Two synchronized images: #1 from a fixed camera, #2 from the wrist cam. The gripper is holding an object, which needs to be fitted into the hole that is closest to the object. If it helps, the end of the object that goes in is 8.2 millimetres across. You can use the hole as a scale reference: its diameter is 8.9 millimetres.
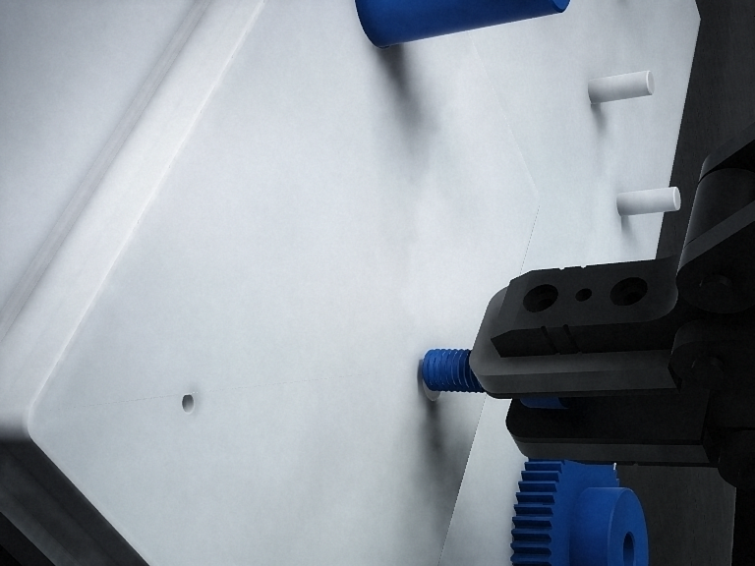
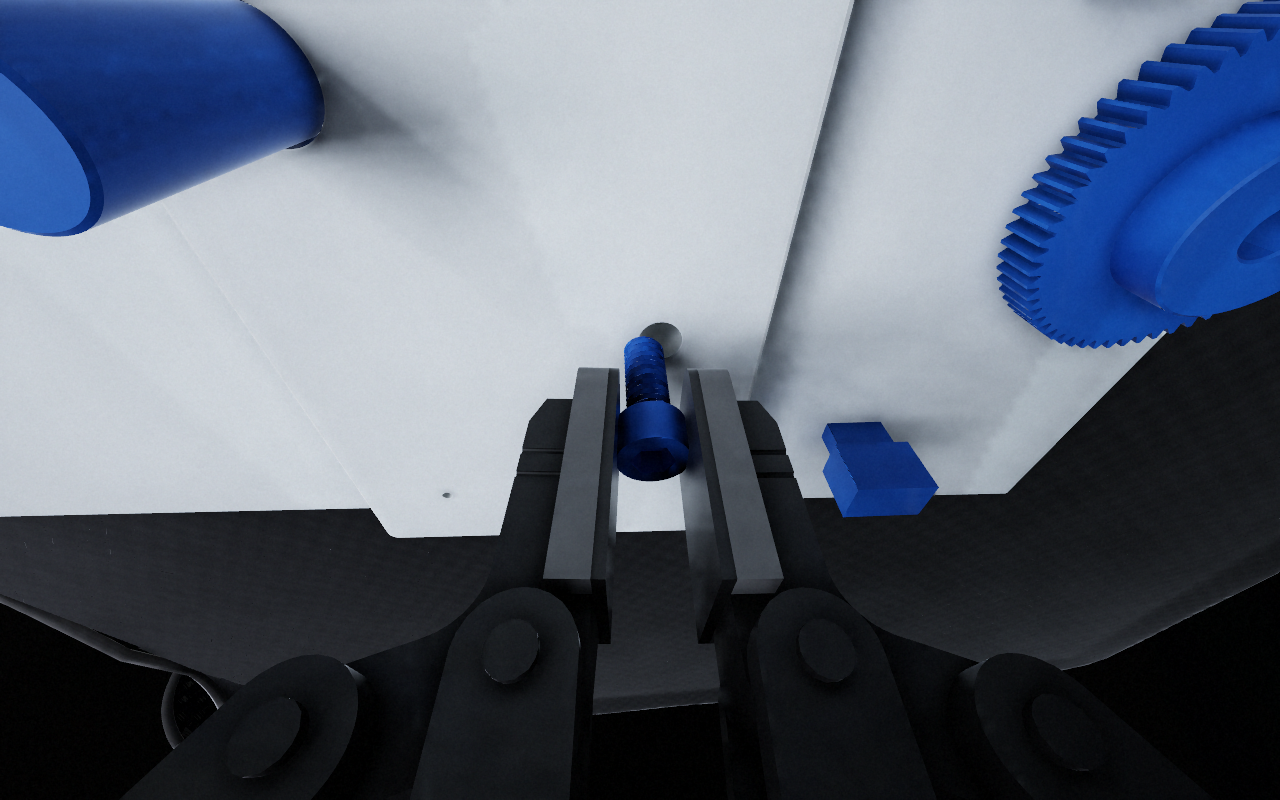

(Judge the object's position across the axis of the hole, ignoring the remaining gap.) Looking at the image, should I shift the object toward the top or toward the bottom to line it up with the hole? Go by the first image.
Shift it toward the bottom of the image.
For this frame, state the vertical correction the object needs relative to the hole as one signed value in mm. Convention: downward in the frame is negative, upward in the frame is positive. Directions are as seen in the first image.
-1.4 mm
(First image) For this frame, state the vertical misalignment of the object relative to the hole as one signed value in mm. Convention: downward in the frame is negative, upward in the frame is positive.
+1.4 mm
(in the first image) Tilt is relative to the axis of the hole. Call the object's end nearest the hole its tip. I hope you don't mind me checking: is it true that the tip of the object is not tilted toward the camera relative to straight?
Yes
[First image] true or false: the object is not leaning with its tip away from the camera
false
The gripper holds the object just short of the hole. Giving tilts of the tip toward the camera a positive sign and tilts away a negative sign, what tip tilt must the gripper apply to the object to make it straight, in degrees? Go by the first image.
+3°
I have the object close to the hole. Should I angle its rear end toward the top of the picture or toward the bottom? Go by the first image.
Top
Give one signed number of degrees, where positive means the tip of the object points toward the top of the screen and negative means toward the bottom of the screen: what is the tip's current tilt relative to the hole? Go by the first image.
4
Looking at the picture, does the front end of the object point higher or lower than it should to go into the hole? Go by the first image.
higher
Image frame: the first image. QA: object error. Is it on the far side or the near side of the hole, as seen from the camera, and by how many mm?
Near side, 3.5 mm
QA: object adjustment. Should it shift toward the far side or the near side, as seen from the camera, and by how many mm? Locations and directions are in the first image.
Far side, 3.5 mm
